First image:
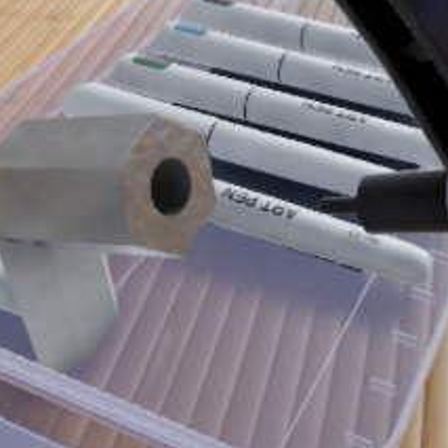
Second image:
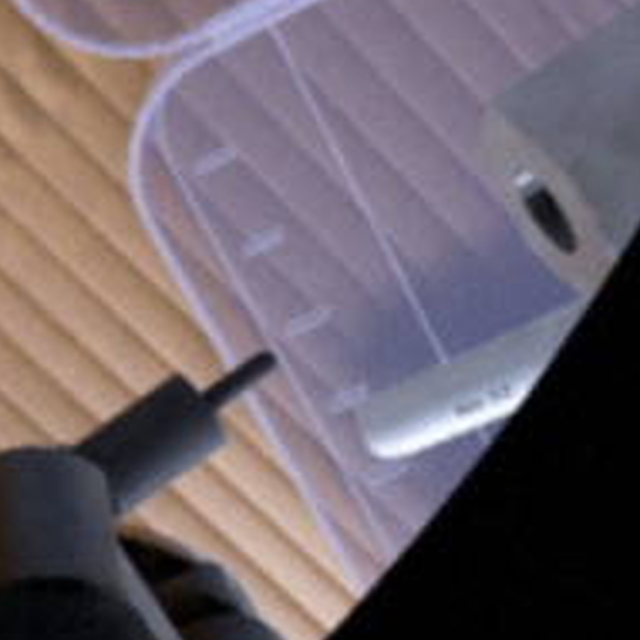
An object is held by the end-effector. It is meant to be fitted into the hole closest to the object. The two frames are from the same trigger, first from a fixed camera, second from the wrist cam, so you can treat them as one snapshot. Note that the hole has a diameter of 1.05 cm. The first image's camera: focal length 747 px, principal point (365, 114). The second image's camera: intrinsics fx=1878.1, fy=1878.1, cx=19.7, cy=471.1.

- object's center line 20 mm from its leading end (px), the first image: (434, 199)
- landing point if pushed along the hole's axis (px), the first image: (166, 202)
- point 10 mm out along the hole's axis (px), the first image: (215, 187)
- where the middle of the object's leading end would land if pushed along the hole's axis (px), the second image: (529, 188)
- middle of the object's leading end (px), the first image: (320, 206)
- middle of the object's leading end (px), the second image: (274, 355)
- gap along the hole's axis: 31.8 mm
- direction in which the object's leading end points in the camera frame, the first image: [-0.86, 0.11, 0.51]
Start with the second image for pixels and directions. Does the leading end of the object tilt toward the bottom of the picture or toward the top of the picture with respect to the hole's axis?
up
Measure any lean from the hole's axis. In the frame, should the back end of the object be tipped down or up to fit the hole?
up
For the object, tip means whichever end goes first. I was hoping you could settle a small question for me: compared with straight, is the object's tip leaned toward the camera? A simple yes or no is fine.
No
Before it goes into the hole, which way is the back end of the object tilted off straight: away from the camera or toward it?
The back end is tilted 4.5° toward the camera.
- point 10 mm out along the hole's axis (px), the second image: (465, 264)
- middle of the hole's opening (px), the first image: (171, 186)
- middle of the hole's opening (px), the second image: (545, 211)
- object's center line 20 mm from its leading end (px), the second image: (121, 465)
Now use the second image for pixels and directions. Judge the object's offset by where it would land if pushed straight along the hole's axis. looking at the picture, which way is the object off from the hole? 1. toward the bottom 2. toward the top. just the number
2
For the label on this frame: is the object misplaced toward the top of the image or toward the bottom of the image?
Top
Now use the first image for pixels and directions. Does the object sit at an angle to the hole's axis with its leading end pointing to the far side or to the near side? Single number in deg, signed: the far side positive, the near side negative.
+3.2
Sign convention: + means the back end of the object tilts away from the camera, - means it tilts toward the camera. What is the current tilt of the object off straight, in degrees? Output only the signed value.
-3.2
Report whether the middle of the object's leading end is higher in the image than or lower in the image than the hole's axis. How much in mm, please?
lower, 2.8 mm
